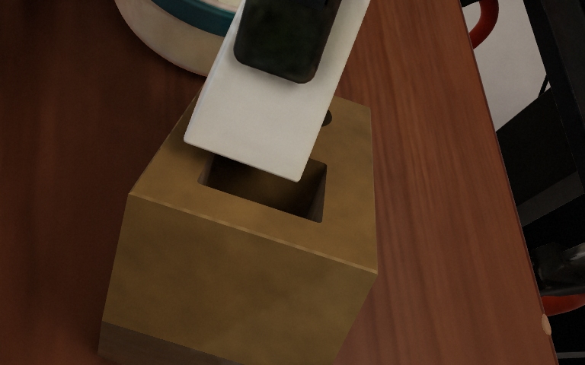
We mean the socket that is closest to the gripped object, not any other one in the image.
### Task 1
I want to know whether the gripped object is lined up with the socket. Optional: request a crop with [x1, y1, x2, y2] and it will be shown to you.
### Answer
[80, 0, 400, 320]
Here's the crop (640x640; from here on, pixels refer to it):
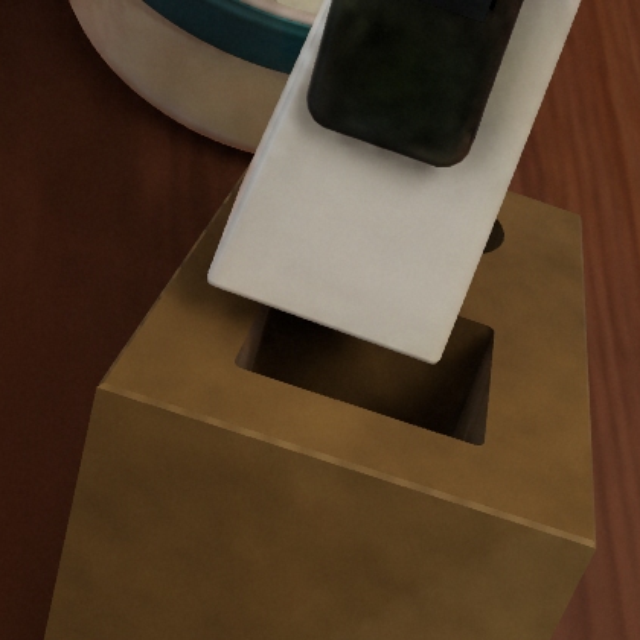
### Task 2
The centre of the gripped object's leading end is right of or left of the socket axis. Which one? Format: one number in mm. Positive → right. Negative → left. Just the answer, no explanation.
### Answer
-10
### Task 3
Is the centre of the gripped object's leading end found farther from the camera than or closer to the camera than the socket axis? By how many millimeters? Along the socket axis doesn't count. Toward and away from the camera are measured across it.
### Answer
Farther, 8 mm
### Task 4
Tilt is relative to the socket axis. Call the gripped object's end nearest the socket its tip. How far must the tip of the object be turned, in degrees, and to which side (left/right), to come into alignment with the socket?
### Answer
4 degrees, right
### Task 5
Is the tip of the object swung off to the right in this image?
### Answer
No.
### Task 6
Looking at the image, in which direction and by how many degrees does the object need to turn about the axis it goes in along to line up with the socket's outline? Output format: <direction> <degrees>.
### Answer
clockwise 5
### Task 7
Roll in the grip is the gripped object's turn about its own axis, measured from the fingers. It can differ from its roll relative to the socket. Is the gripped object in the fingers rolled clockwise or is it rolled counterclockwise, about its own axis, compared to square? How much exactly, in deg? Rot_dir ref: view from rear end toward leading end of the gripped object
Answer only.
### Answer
Counterclockwise, 5 degrees
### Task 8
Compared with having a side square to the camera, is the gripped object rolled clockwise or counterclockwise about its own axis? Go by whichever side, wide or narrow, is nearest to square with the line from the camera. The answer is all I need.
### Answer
Counterclockwise
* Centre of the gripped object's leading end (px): (332, 272)
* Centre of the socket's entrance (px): (376, 345)
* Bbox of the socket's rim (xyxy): [230, 257, 495, 447]
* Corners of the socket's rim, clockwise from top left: (284, 257), (495, 328), (483, 447), (230, 365)
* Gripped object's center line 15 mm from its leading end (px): (366, 190)
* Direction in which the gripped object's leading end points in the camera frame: [-0.38, 0.79, 0.49]
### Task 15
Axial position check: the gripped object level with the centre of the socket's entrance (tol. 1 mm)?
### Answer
No
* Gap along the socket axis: 6 mm
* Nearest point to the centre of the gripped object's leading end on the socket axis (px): (386, 314)
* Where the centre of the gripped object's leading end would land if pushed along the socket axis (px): (322, 303)
